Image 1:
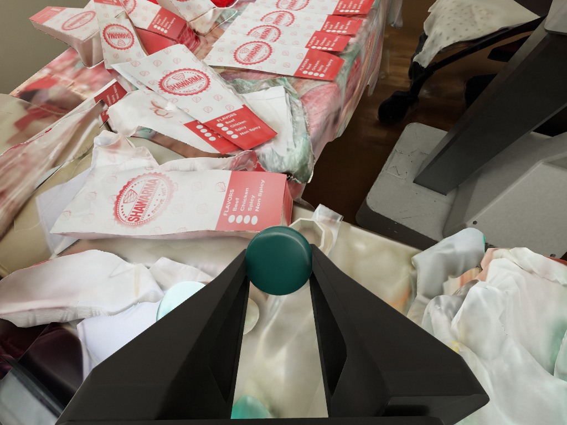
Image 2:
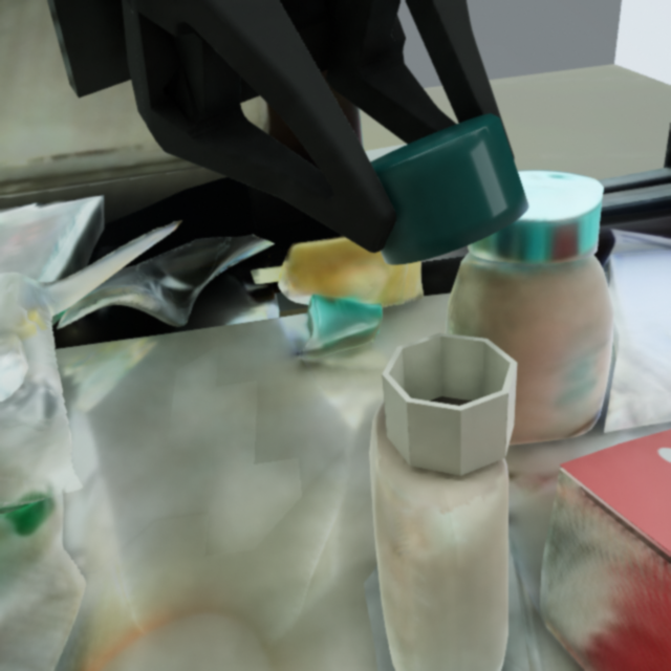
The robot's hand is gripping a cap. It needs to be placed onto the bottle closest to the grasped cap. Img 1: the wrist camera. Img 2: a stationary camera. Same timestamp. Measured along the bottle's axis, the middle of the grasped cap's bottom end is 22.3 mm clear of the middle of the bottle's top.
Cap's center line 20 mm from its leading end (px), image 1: (279, 260)
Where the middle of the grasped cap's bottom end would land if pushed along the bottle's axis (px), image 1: (283, 259)
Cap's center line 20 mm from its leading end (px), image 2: (424, 151)
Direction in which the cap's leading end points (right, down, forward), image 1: [-0.02, 0.03, 1.00]
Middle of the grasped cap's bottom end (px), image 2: (454, 232)
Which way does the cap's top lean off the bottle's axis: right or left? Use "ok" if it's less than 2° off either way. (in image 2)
Left
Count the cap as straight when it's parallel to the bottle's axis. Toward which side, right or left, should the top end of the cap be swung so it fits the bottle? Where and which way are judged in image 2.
right
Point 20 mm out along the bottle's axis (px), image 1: (304, 227)
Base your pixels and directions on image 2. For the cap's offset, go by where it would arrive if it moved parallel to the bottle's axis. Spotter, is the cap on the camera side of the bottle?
No
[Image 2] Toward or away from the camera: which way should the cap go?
Toward the camera
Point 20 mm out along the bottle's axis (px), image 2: (448, 289)
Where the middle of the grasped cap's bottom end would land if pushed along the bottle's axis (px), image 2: (454, 313)
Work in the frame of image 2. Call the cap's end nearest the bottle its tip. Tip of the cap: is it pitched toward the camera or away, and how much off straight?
Toward, 12°
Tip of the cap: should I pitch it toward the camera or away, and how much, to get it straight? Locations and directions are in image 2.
Away, 12°
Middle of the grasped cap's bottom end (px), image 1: (279, 253)
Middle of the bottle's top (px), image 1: (305, 235)
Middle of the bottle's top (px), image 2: (449, 368)
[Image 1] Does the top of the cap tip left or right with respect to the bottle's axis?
Right
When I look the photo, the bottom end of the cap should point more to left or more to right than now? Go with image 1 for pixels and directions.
right
